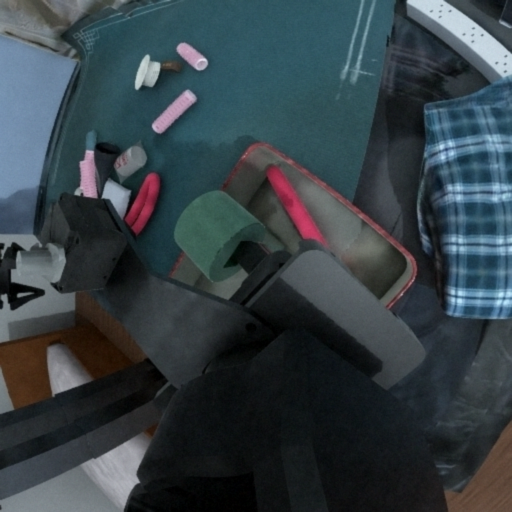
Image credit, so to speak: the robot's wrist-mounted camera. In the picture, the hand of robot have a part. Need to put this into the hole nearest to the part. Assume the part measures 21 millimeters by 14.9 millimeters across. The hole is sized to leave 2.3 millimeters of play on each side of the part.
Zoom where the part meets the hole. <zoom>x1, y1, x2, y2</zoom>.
<zoom>200, 200, 300, 300</zoom>
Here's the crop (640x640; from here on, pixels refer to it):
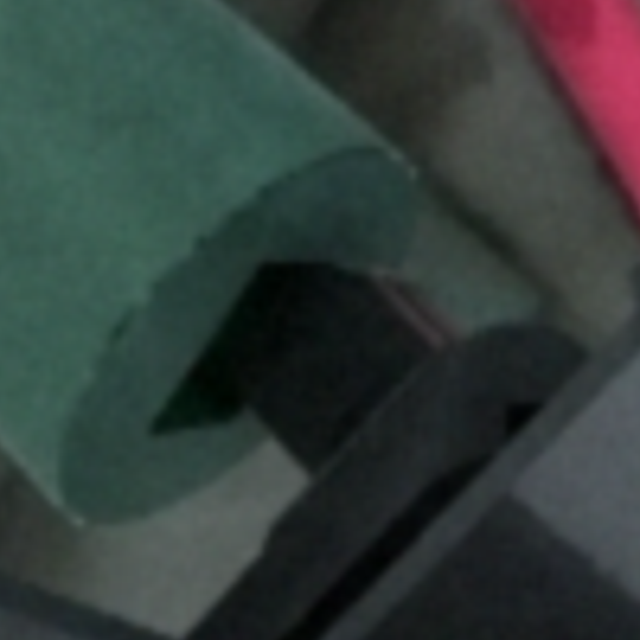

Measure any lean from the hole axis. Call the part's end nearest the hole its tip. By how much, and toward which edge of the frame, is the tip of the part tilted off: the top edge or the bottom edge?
4° toward the top edge

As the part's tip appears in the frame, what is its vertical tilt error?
Tip tilted up

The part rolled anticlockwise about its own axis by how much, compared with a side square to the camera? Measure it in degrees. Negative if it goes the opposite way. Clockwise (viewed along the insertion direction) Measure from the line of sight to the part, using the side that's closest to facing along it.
19

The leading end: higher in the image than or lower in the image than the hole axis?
higher

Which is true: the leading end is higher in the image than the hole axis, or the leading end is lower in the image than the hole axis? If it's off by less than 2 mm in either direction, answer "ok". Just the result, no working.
higher

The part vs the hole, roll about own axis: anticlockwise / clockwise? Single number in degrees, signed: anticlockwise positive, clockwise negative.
-4

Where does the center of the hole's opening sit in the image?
(247, 347)

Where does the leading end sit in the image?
(297, 304)

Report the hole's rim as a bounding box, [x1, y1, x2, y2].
[144, 261, 346, 436]

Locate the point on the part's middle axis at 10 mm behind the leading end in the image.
(352, 365)

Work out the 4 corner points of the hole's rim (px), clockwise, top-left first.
(261, 261), (346, 261), (234, 422), (144, 436)

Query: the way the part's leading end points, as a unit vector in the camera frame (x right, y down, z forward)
[-0.64, -0.70, 0.31]

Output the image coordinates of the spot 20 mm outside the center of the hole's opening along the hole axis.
(364, 460)

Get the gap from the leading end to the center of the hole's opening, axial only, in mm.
1.0

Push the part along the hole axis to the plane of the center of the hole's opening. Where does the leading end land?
(291, 299)

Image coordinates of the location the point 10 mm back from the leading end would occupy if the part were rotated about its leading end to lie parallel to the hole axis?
(356, 359)

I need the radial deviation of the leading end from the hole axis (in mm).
7.7
